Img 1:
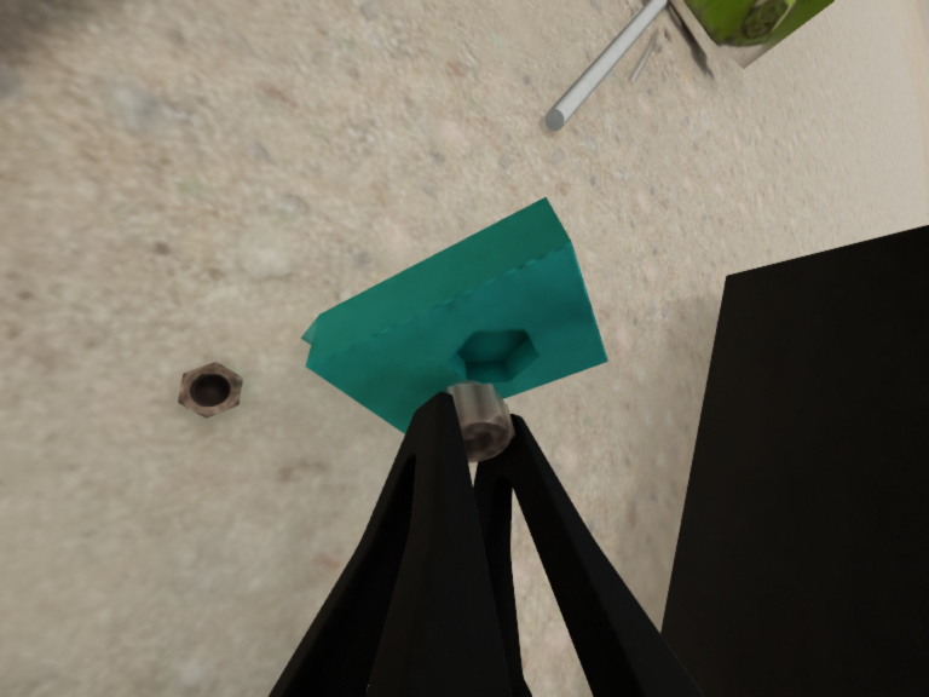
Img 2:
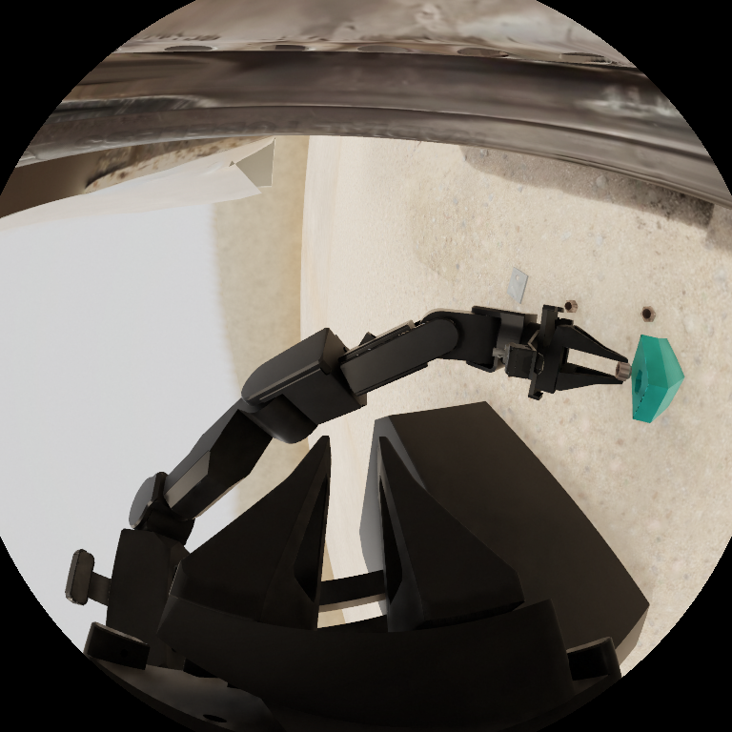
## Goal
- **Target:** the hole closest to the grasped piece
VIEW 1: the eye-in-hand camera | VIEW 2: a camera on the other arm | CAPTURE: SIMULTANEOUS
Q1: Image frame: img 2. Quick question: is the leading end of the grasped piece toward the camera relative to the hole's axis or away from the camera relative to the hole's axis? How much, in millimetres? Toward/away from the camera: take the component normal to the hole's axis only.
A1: Away, 6 mm

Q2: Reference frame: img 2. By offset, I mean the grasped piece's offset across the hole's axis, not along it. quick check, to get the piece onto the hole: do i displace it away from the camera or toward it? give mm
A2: toward the camera, 6 mm

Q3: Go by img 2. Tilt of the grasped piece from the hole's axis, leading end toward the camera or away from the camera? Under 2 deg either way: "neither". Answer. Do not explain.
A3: Away

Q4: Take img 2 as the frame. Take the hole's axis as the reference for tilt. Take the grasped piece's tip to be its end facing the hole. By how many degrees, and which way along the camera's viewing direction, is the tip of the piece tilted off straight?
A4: 5.3° away from the camera

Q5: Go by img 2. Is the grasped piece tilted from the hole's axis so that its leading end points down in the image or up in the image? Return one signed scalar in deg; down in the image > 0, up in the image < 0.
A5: 0.6

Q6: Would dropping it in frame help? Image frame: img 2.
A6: Yes

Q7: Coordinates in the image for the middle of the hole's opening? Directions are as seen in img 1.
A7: [493, 358]

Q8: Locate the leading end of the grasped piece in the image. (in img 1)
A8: [466, 395]

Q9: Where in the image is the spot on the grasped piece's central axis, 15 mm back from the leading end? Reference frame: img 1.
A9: [473, 442]

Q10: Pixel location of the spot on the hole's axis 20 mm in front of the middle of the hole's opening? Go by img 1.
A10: [505, 417]

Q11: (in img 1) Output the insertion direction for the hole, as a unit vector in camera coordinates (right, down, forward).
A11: [-0.10, -0.74, 0.67]

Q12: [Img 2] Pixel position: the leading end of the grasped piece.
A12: [629, 372]

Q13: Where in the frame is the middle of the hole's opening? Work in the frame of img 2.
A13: [638, 381]

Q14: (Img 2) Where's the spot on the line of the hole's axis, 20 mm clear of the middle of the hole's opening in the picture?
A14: [622, 378]

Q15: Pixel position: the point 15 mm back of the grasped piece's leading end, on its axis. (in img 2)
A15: [618, 369]

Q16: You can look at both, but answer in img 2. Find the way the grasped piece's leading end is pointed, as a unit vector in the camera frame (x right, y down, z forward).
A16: [0.80, 0.19, -0.56]

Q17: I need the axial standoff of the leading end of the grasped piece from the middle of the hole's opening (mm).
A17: 11 mm

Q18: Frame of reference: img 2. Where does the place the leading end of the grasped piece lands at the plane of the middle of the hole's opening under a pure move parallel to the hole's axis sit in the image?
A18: [638, 374]

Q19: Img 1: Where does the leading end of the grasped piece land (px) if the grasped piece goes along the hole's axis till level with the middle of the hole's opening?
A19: [462, 366]
